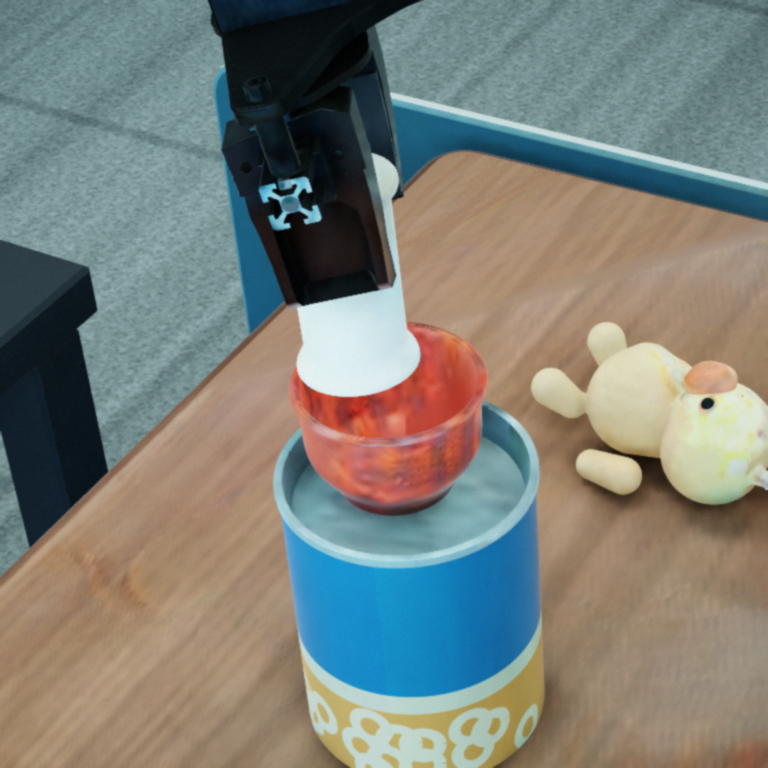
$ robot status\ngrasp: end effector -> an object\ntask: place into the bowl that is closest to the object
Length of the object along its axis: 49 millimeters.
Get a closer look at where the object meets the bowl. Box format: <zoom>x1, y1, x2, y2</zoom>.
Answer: <zoom>180, 180, 570, 570</zoom>
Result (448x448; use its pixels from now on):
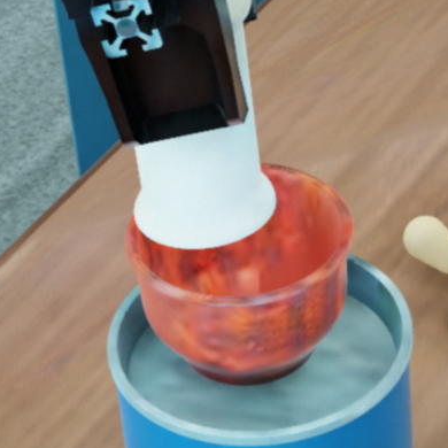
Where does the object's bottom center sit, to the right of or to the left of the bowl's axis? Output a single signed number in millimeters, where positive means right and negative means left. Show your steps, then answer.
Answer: Bottom at (205, 208), bowl at (238, 228)
Gap along the axis ≈ 3.0 mm
Pushed straight in, it lands at (206, 219)
Its miss has a component of 30.9 px left
Scale that way ≈ 4.85 px/mm
Offset = 30.9 / 4.85 = 6.4 mm
=> -6.4
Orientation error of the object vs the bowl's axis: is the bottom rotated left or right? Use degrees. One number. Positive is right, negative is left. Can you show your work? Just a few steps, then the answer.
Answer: Bottom at (205, 208)
10 mm back along its center line: (199, 168)
If it were straight, that would be at (201, 169)
The difference has a component of 1.6 px left
At about 4.92 px/mm, that's 1.6 / 4.92 = 0.3 mm
Its tail end leans asin(0.3 / 10) = 2° that way, so its bottom points right
=> 2
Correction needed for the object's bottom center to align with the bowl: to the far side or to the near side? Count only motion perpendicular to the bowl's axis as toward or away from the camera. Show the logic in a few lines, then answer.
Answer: Bottom at (205, 208), bowl at (238, 228)
Gap along the axis ≈ 3.0 mm
Pushed straight in, it lands at (206, 219)
Its miss has a component of 12.0 px to the far side
Scale that way ≈ 2.97 px/mm
Offset = 12.0 / 2.97 = 4.0 mm
=> Near side
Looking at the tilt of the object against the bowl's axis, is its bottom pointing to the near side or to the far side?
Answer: Near side
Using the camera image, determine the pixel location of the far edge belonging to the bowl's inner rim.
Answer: (231, 167)
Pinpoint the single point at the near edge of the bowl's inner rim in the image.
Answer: (245, 294)
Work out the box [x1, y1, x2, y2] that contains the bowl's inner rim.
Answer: [135, 166, 342, 294]
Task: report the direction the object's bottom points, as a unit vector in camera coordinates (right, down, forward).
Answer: [0.11, 0.82, 0.56]
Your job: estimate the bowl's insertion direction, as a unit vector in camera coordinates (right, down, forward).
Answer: [0.08, 0.78, 0.62]
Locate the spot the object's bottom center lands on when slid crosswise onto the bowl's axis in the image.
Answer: (237, 217)
